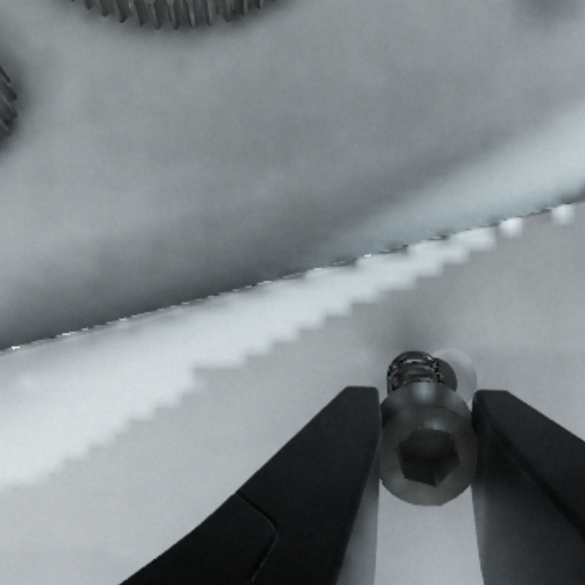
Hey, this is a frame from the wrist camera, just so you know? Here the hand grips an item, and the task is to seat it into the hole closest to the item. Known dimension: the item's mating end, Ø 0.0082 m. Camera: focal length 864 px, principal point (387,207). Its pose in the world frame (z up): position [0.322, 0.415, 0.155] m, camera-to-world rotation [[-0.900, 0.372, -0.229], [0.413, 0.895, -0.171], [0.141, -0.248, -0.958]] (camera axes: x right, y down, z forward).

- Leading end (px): (413,376)
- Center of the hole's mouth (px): (448,378)
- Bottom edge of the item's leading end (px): (413,402)
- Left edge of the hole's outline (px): (420,378)
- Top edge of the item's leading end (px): (414,349)
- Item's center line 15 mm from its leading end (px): (420,413)
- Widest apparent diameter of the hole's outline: 58 px
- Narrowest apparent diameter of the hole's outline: 55 px
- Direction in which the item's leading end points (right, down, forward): [-0.03, -0.14, 0.99]
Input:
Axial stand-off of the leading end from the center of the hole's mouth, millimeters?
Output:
Can't tell exactly when looking along the axis: roughly 0 to 14 mm. A side view would help.
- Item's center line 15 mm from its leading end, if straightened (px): (433,369)
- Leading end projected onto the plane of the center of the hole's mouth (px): (406,378)
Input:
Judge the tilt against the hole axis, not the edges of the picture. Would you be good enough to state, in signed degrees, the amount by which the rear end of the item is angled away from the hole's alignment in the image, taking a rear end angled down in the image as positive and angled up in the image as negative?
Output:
+22°
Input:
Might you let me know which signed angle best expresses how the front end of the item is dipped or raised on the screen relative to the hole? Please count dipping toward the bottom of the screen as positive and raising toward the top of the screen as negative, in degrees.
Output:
-22°
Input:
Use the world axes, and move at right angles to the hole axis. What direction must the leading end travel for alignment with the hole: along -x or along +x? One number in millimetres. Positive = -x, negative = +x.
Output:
6.1
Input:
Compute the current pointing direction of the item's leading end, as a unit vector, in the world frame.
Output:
[-0.25, -0.30, -0.92]
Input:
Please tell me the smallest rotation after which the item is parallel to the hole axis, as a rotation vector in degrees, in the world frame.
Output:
[18, -15, 0]
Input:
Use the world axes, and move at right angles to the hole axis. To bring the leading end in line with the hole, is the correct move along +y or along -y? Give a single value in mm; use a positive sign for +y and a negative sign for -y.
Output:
2.7
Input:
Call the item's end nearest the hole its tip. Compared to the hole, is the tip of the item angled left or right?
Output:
Right.
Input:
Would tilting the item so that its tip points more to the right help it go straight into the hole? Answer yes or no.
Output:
no
